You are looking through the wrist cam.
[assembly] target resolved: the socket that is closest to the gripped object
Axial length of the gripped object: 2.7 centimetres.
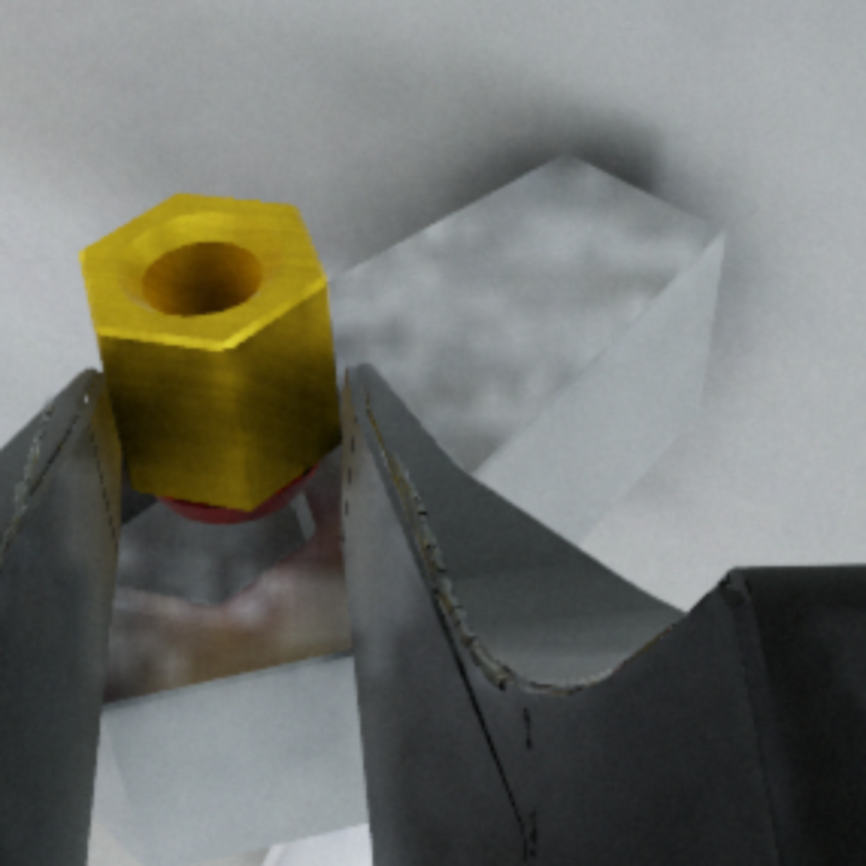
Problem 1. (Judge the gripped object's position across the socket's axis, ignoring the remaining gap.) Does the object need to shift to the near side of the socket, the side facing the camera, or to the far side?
near
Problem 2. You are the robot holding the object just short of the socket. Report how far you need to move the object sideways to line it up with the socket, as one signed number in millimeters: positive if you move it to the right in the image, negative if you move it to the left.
-5 mm
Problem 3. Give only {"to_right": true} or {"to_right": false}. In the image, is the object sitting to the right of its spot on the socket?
{"to_right": true}
